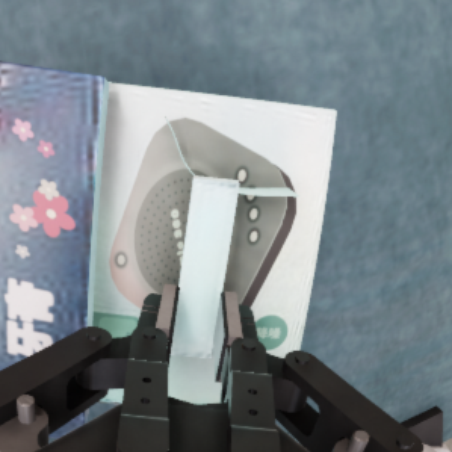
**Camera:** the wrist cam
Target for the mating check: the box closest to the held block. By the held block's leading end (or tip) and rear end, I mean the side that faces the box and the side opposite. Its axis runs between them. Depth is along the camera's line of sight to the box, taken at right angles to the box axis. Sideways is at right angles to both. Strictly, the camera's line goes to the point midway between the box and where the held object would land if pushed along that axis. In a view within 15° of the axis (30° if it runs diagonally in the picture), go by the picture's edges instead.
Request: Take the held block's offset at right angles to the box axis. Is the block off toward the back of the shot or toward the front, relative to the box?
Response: Toward the front
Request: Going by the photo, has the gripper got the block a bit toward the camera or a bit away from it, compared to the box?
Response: A bit toward the camera, 6 mm.
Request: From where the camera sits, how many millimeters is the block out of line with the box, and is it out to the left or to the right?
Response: 2 mm, to the left
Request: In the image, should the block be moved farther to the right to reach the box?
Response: Yes
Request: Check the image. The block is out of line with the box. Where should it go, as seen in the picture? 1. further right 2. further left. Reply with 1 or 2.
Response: 1
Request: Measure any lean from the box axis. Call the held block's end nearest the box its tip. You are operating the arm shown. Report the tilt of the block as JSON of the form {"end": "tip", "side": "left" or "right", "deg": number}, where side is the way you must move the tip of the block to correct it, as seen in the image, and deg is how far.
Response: {"end": "tip", "side": "left", "deg": 7}
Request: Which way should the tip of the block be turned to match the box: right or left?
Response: Left
